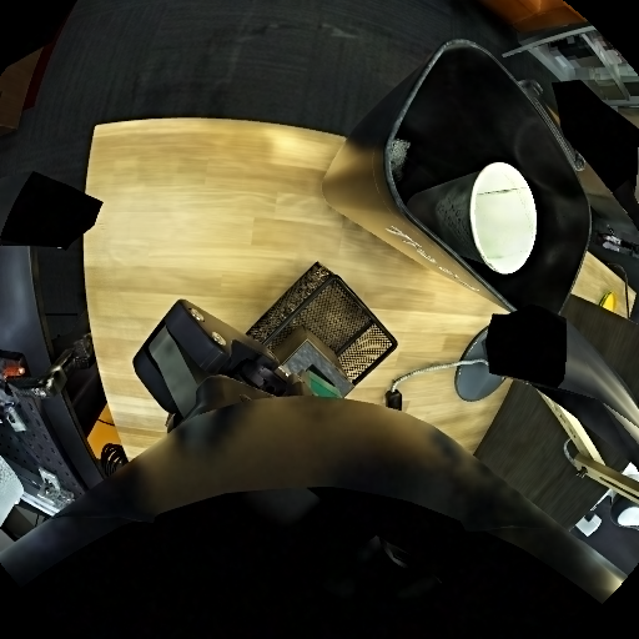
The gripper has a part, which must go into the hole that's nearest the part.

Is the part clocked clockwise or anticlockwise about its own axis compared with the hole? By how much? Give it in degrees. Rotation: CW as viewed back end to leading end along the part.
10° anticlockwise
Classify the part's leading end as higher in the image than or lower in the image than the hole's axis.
higher
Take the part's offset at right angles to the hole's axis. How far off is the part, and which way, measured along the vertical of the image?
4 mm toward the top
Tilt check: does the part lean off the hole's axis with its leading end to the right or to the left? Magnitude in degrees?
Unclear from this view: somewhere between 8° left and 37° right. I'd look again from closer, or from another side.
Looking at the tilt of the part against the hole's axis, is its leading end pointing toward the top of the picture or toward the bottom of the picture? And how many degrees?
Can't tell exactly from this view: somewhere between 20° up and 25° down. I'd look again from closer, or from another side.
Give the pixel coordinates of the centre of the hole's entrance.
(312, 386)
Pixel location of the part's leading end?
(313, 394)
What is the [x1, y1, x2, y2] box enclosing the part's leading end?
[287, 369, 339, 419]
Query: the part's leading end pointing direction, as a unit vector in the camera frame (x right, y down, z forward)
[-0.02, 0.02, 1.00]
